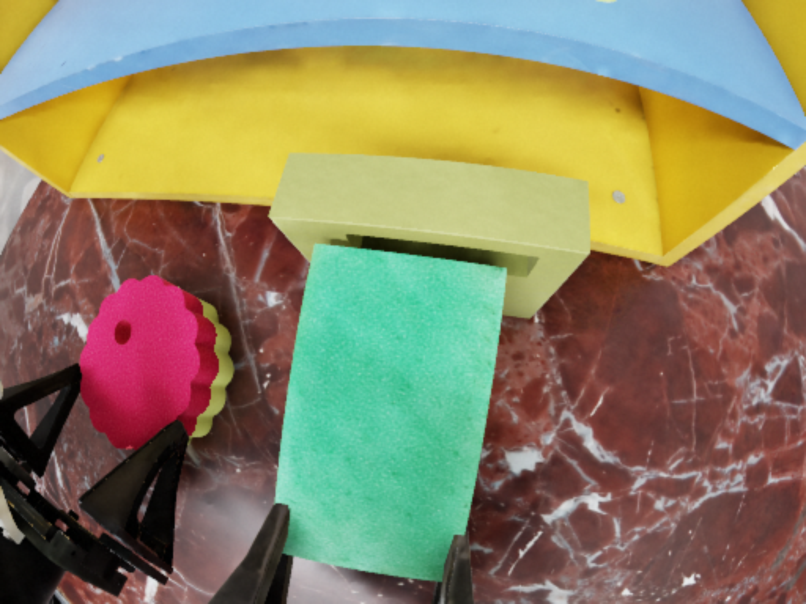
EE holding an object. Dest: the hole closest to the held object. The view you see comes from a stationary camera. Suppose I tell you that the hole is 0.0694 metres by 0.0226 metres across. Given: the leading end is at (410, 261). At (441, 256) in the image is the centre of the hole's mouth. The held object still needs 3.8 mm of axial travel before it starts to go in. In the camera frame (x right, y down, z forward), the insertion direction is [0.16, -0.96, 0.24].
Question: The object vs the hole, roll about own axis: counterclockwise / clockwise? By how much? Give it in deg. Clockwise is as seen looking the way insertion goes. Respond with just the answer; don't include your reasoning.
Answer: 4° clockwise
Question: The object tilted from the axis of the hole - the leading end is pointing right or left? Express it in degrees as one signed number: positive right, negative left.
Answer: -1
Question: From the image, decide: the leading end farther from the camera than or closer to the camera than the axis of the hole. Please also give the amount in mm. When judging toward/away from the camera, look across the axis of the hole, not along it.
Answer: 0.9 mm farther
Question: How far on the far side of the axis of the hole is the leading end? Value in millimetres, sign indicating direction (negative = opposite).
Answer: 0.9
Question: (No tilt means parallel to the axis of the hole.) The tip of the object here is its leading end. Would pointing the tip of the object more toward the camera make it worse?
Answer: Yes
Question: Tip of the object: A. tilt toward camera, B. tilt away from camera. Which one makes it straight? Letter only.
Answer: B
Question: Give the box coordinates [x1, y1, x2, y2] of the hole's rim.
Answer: [344, 233, 540, 277]
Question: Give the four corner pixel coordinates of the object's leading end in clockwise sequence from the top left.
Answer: (314, 242), (507, 268), (495, 280), (328, 257)
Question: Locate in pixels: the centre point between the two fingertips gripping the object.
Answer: (372, 507)
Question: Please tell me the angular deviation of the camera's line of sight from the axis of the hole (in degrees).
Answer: 69
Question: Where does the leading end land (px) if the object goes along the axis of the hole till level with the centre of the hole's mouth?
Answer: (412, 252)
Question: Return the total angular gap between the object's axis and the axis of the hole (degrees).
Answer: 6
